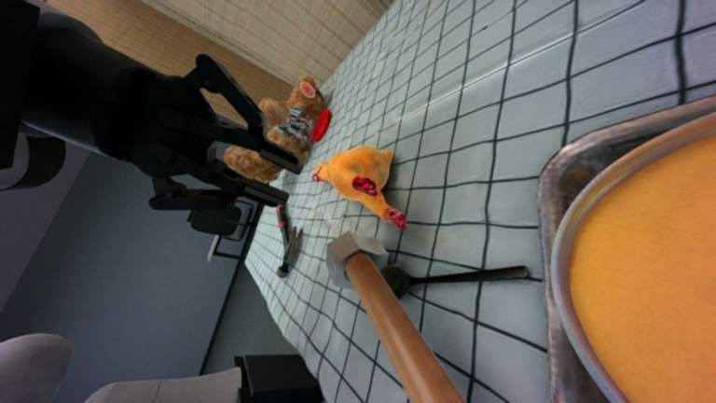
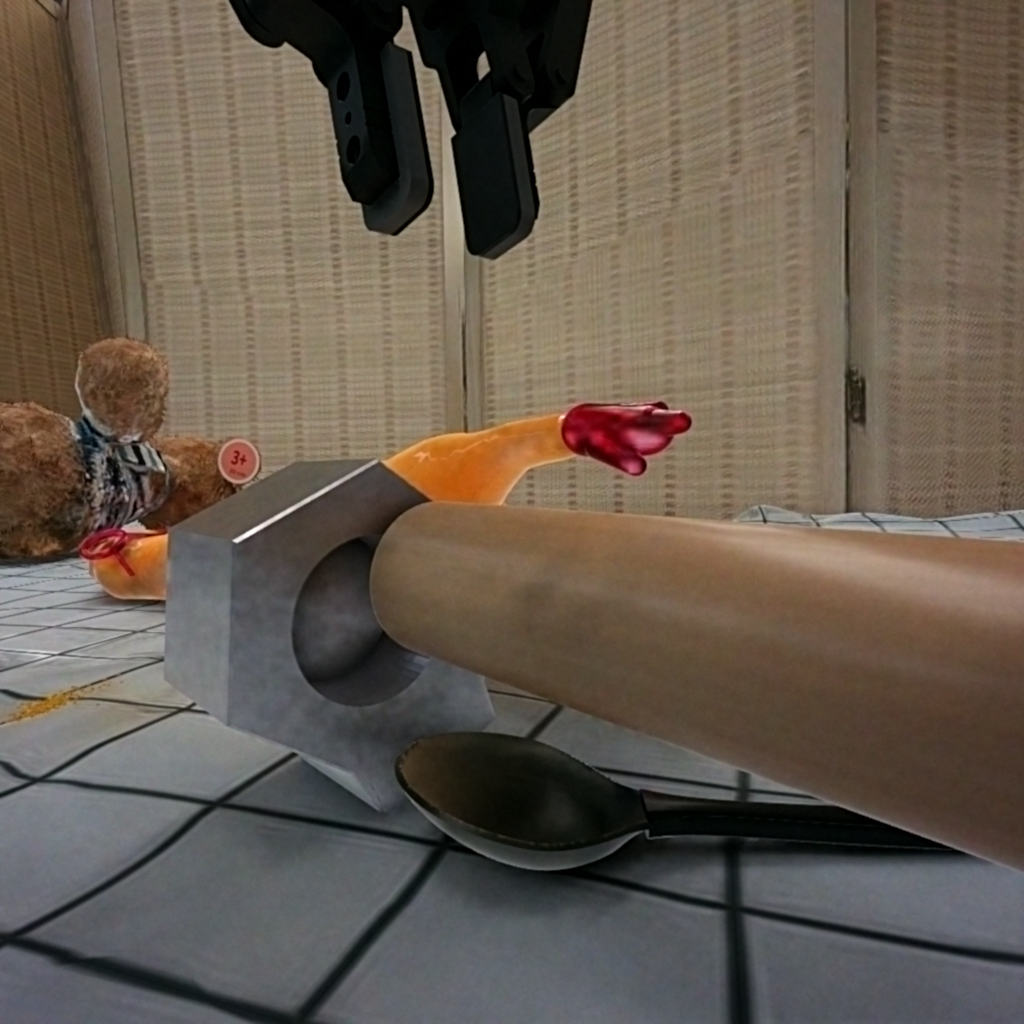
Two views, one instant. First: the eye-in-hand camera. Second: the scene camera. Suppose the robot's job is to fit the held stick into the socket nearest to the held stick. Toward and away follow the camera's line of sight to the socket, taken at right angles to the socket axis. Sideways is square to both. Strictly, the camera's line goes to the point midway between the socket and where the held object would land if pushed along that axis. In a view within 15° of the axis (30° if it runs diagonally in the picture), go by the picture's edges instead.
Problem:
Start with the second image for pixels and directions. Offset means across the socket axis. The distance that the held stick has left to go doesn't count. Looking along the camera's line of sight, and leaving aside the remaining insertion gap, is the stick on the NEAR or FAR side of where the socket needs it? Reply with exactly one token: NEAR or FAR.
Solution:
FAR

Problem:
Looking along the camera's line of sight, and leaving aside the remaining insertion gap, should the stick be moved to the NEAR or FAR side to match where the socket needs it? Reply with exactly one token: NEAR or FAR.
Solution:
NEAR

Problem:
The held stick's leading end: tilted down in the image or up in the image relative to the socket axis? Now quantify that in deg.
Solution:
up, 1°
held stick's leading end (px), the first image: [358, 264]
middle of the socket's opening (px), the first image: [357, 270]
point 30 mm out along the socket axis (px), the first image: [369, 291]
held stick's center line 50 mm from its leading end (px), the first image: [380, 303]
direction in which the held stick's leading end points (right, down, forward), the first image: [-0.37, -0.41, 0.83]
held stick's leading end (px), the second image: [432, 575]
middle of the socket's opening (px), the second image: [373, 620]
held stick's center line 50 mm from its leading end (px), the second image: [661, 624]
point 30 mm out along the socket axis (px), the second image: [481, 651]
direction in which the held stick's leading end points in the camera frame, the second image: [-0.66, -0.05, 0.75]
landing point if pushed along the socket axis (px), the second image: [419, 573]
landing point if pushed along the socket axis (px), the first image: [356, 261]

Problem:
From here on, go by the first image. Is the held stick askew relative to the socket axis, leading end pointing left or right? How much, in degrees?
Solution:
0°
